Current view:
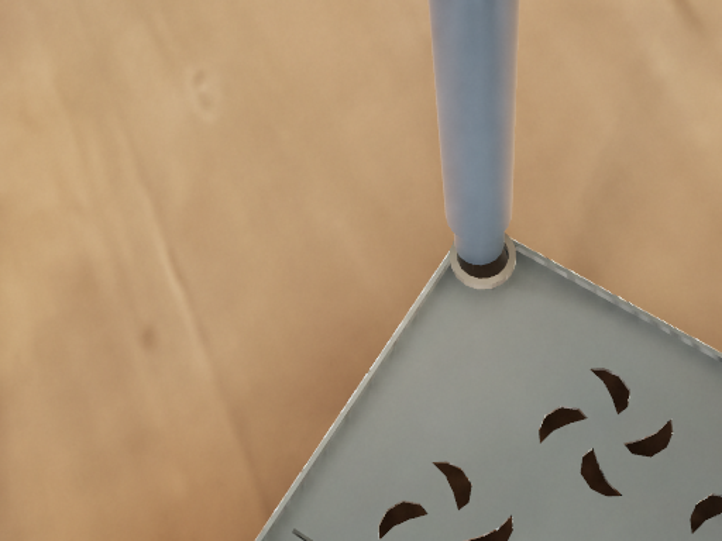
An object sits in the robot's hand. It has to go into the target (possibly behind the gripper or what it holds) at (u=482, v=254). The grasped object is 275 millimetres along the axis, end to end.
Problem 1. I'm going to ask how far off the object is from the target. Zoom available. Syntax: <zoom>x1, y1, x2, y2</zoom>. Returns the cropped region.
<zoom>410, 150, 590, 330</zoom>
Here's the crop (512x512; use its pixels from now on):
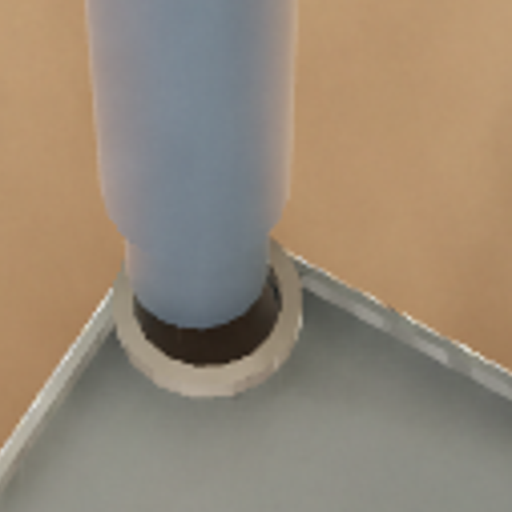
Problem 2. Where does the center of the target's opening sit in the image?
(207, 298)
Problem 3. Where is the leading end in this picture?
(197, 263)
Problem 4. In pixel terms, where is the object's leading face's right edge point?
(269, 260)
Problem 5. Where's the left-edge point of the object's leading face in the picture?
(125, 266)
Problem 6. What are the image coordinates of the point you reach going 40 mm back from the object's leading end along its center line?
(192, 59)
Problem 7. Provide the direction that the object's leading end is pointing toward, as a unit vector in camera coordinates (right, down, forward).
[0.10, 0.38, 0.92]
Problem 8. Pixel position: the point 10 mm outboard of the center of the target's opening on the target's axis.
(205, 253)
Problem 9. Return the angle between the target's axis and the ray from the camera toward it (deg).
22.7°
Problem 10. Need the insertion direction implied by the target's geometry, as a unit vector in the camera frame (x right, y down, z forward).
[0.11, 0.37, 0.92]
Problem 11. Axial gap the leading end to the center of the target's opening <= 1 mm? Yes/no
Yes
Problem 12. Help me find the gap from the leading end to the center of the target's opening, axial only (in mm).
1 mm
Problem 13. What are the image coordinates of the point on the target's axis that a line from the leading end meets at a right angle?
(207, 296)
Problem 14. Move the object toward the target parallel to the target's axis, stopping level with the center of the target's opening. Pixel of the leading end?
(197, 266)
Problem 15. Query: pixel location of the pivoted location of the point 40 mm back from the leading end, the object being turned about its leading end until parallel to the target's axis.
(187, 62)
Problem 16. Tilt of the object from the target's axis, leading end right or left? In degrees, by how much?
Left, 0.6°
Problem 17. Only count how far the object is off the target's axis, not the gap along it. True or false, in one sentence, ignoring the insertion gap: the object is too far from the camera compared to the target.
True, it is too far from the camera.
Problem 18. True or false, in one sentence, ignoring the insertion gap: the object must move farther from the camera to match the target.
False, it must not move farther from the camera.
